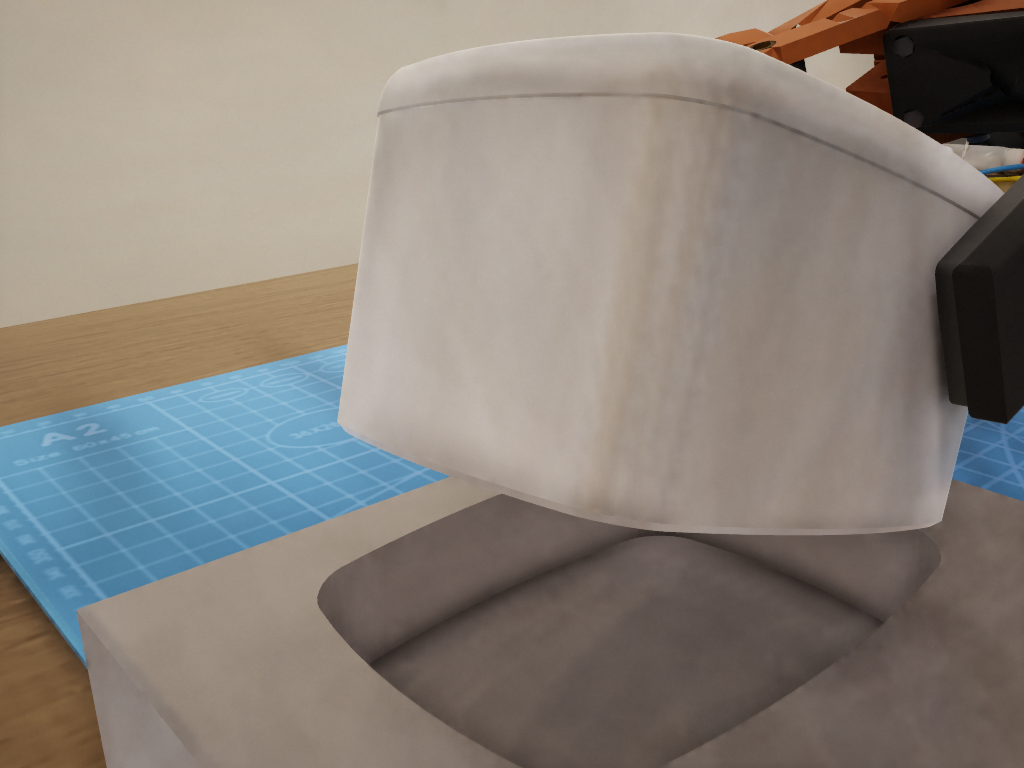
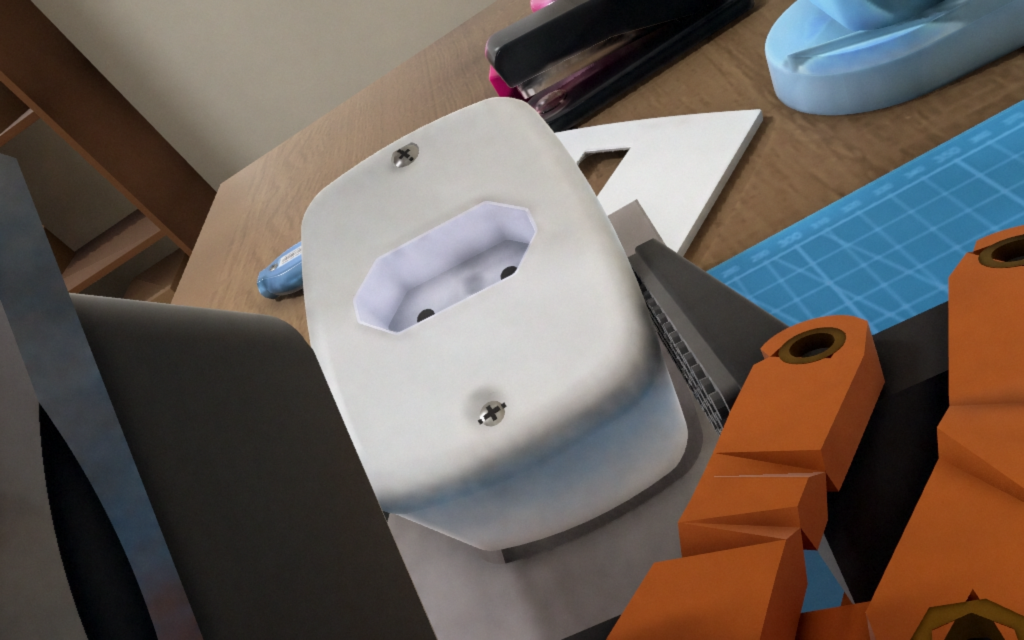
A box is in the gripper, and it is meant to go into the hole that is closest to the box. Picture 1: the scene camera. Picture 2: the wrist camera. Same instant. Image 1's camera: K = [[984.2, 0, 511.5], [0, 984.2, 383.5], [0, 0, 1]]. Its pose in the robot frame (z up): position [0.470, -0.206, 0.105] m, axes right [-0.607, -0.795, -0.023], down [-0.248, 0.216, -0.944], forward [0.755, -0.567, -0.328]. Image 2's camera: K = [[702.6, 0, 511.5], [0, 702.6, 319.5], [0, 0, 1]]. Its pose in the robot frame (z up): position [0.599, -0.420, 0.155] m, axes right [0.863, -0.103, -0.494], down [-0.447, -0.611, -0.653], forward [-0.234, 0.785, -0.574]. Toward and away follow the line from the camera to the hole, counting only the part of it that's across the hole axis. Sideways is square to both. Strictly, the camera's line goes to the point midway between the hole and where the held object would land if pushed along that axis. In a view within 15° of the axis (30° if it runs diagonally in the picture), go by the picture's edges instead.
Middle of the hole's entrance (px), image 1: x=636, y=566
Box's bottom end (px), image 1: x=648, y=476
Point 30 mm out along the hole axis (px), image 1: x=640, y=364
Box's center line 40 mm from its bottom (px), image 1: x=703, y=186
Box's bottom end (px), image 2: x=527, y=369
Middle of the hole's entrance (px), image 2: x=554, y=397
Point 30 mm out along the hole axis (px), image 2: x=494, y=319
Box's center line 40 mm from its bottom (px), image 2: x=458, y=285
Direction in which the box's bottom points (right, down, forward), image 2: [0.35, 0.46, 0.81]
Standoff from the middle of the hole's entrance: 13.5 mm
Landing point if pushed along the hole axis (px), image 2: x=553, y=402
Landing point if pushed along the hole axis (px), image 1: x=646, y=564
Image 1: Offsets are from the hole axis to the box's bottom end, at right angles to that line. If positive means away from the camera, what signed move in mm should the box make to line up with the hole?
-0.7 mm
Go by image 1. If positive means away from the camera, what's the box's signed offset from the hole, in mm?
+0.7 mm
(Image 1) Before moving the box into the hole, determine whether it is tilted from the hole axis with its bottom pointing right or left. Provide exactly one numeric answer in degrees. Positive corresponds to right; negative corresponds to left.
-9
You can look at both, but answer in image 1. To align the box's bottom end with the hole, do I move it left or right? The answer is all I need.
Left
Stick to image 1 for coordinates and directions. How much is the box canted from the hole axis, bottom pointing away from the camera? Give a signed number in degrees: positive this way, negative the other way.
-17
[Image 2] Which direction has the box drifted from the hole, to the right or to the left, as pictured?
It has drifted to the left.
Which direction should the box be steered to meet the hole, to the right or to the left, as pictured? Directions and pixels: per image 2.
It should be steered to the right.
